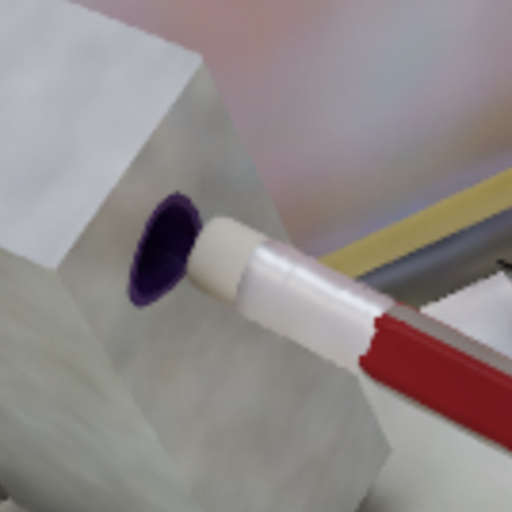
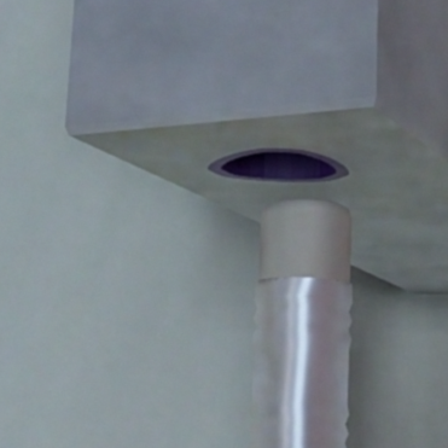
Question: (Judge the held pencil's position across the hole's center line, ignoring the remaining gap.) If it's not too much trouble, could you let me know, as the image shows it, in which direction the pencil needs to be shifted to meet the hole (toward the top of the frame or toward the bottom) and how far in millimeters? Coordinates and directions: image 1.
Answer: Toward the bottom of the frame, 1.6 mm

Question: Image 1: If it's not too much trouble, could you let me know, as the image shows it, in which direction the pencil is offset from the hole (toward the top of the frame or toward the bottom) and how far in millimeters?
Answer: Toward the top of the frame, 1.6 mm

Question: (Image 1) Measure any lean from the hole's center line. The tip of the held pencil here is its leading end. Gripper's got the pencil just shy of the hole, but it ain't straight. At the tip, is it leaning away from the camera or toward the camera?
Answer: Toward

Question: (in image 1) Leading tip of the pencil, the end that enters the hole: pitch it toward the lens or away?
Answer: Away

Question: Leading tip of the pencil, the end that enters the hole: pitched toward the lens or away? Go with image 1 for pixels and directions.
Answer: Toward the lens

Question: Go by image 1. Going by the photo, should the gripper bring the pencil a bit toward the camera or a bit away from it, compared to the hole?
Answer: A bit toward the camera, 1.5 mm.

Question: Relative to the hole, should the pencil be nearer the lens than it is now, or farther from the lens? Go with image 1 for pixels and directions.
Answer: Nearer

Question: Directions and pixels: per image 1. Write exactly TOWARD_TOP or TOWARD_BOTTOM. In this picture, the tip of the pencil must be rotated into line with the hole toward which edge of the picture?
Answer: TOWARD_BOTTOM

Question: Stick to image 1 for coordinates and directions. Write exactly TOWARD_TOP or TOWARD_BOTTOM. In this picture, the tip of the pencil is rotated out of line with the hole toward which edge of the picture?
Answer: TOWARD_TOP
